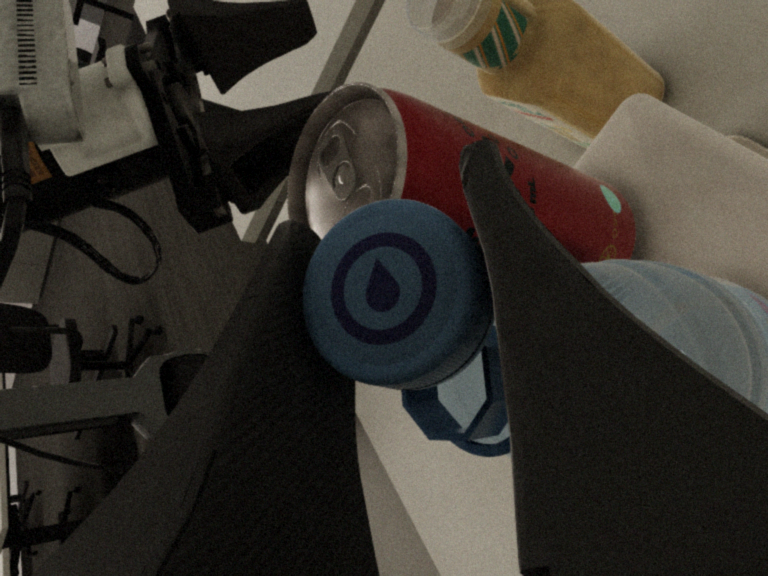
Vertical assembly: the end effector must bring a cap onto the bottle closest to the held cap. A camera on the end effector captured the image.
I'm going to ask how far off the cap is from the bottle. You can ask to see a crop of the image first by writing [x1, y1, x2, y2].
[170, 60, 640, 530]
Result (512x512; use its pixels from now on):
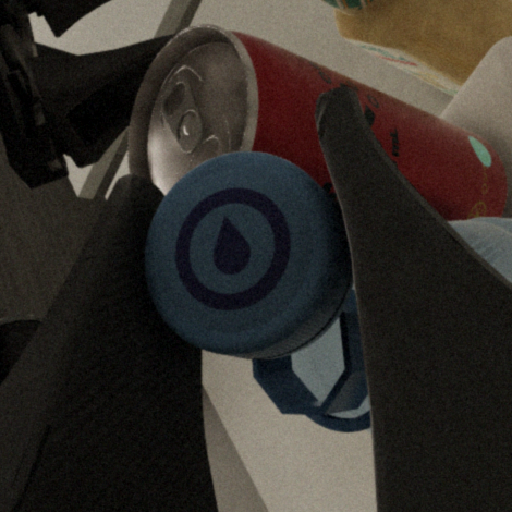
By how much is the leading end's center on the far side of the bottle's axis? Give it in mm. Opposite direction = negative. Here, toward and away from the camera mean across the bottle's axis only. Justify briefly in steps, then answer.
Leading end at (262, 263), bottle at (295, 347)
Gap along the axis ≈ 12.0 mm
Pushed straight on, it lands at (309, 267)
Its miss has a component of 14.3 px toward the camera
Scale that way ≈ 4.19 px/mm
Offset = 14.3 / 4.19 = 3.4 mm
Answer: -3.4
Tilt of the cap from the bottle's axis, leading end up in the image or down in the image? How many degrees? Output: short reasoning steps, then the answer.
Leading end at (262, 263)
10 mm back along its center line: (239, 252)
If it were straight, that would be at (216, 260)
The difference has a component of 6.6 px up in the image
At about 6.53 px/mm, that's 6.6 / 6.53 = 1.0 mm
Its back end leans asin(1.0 / 10) = 6° that way, so its leading end points down in the image
Answer: down, 6°
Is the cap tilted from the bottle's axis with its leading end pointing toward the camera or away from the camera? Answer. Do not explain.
away
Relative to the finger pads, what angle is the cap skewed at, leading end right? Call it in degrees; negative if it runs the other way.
0
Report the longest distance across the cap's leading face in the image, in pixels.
189 px
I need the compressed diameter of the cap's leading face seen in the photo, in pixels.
174 px
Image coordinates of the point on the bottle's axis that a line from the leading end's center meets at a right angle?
(247, 350)
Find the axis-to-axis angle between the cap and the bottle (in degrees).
26°
